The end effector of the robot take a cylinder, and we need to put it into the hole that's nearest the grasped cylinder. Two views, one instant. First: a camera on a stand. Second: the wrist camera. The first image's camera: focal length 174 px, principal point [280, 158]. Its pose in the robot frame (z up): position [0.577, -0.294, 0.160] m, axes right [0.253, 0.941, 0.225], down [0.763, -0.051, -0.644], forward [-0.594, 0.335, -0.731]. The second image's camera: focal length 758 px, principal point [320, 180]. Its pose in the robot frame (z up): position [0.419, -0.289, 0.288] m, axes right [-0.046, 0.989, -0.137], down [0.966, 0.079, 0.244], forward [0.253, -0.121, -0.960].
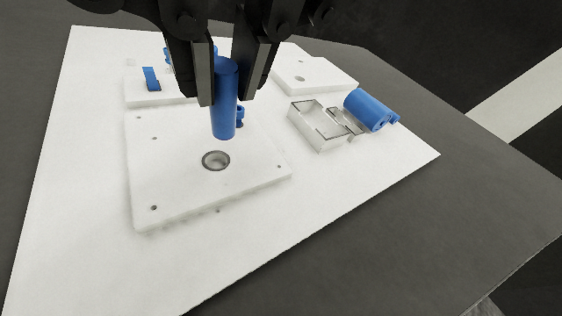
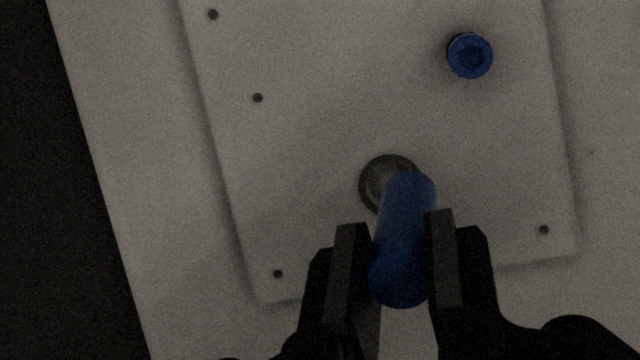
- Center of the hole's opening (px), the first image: [216, 160]
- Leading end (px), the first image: [223, 132]
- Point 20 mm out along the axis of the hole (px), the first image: [215, 142]
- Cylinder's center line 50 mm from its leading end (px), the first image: [223, 65]
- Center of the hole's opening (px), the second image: [391, 186]
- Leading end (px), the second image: [409, 194]
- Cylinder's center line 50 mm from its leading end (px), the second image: [402, 279]
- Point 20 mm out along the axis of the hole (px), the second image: [388, 203]
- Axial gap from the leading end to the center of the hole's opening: 25.5 mm
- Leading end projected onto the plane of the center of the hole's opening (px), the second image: [411, 174]
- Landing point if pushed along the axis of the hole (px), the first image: [224, 155]

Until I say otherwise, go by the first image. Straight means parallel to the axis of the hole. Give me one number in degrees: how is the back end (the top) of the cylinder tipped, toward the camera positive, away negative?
+8°

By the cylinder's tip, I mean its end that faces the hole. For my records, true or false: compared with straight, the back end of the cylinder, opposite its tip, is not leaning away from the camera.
True

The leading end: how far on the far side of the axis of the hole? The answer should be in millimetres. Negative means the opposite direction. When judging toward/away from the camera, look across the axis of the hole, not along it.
4.8

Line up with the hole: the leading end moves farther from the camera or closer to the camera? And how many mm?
Closer, 4.8 mm
